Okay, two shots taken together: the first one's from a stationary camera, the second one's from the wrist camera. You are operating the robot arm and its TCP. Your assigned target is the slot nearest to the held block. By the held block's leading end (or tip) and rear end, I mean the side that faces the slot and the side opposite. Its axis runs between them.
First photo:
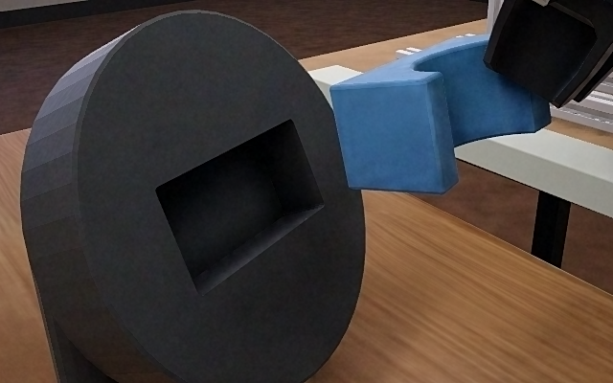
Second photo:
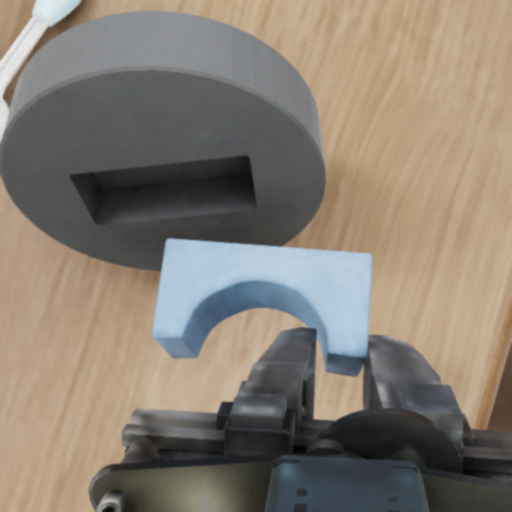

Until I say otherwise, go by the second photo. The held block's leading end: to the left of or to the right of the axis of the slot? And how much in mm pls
right, 35.0 mm
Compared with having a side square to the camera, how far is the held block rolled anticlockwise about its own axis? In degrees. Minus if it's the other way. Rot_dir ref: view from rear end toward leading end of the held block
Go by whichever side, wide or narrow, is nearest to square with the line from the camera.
8.2
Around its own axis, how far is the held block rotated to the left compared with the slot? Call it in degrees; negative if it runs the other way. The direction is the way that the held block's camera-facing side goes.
-1.6
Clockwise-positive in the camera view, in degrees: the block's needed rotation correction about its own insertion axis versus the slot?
-1.6°
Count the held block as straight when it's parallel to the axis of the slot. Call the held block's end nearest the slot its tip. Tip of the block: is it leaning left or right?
Right.
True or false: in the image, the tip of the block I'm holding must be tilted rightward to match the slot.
False
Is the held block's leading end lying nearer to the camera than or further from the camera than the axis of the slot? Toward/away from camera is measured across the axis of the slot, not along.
nearer
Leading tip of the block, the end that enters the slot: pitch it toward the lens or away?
Away
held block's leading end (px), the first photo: [403, 107]
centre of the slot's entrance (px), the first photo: [250, 198]
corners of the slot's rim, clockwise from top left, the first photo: [150, 190], [291, 118], [326, 204], [200, 297]
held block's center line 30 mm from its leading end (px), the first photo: [492, 101]
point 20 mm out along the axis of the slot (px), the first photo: [301, 184]
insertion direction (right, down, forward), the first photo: [-0.75, 0.19, 0.63]
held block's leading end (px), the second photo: [269, 262]
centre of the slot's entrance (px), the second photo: [167, 193]
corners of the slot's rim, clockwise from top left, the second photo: [65, 175], [248, 155], [260, 209], [97, 225]
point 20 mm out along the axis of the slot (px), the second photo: [164, 238]
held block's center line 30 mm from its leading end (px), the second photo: [257, 355]
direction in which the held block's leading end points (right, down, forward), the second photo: [0.13, -0.93, 0.36]
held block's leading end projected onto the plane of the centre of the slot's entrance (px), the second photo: [265, 170]
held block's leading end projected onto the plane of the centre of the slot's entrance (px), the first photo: [309, 138]
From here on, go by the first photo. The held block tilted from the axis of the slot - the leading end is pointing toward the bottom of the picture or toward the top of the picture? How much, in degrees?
up, 11.2°
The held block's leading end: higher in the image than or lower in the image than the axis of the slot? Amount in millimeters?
higher, 13.0 mm
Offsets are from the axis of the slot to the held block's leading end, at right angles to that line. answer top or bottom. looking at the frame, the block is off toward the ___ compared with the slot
top
